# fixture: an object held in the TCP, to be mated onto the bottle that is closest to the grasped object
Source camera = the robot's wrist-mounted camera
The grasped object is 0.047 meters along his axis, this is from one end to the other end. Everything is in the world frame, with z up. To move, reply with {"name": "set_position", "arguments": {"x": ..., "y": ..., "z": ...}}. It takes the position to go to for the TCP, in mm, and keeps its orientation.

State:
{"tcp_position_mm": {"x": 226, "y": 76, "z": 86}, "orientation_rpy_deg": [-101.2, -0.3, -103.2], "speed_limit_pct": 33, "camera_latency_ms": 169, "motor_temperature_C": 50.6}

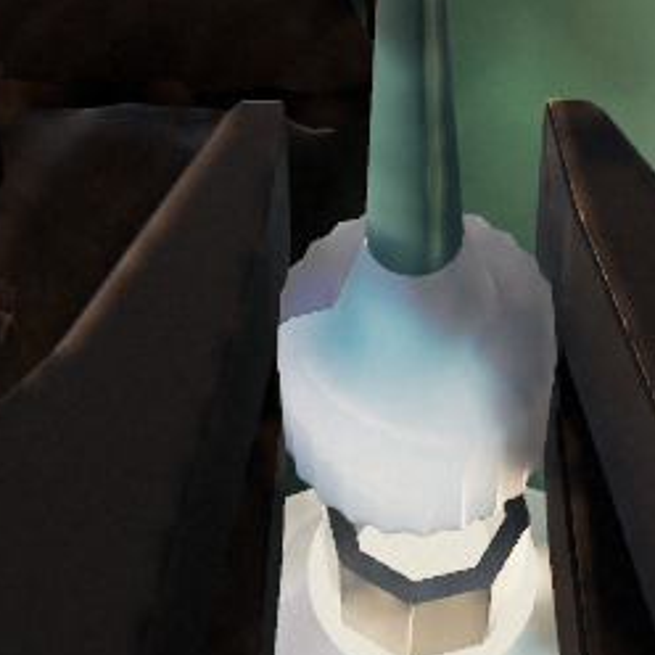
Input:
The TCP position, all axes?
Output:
{"x": 226, "y": 76, "z": 86}
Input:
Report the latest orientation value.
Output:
[-101.2, -0.3, -103.2]
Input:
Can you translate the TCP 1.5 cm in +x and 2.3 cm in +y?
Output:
{"name": "set_position", "arguments": {"x": 241, "y": 99, "z": 86}}
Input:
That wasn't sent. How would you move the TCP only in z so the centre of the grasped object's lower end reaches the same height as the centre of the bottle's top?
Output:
{"name": "set_position", "arguments": {"x": 226, "y": 76, "z": 82}}
